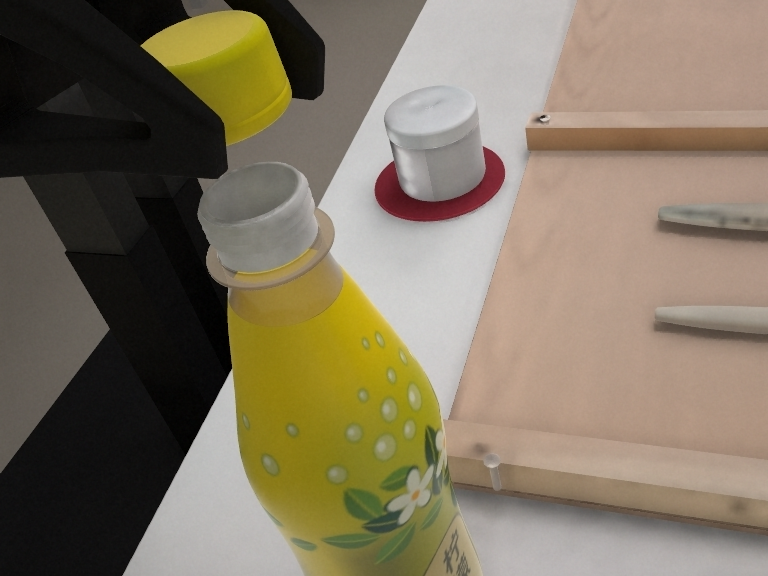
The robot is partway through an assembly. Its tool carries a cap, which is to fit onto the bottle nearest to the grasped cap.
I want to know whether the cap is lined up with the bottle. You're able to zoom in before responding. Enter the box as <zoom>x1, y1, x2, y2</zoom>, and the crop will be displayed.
<zoom>80, 0, 410, 330</zoom>
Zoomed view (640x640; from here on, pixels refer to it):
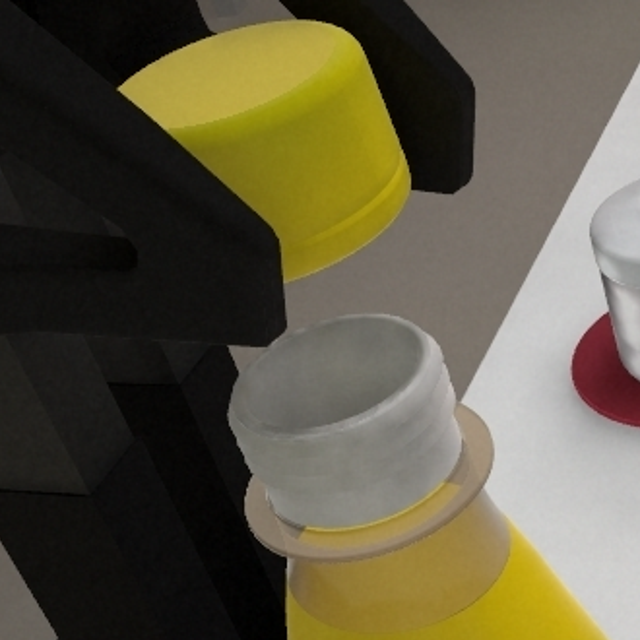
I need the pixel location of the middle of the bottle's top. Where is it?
[330, 372]
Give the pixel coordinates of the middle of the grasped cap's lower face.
[281, 221]
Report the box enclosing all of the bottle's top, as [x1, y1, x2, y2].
[229, 311, 433, 440]
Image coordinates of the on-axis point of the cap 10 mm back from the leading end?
[250, 141]
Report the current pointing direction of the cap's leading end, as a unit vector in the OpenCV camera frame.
[0.22, 0.75, 0.63]
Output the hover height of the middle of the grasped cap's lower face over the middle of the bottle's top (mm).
19
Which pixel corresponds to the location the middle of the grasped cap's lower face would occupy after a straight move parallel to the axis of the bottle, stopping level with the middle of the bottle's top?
[333, 360]
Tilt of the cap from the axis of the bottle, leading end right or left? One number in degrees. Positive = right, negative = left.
1
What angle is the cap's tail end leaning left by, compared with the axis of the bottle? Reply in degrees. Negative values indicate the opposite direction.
1
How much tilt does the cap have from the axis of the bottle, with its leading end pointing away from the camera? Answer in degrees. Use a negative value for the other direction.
-2
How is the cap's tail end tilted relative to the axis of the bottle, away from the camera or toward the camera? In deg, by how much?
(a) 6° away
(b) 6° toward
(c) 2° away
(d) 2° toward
c
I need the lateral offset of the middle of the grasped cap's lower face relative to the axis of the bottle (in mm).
3
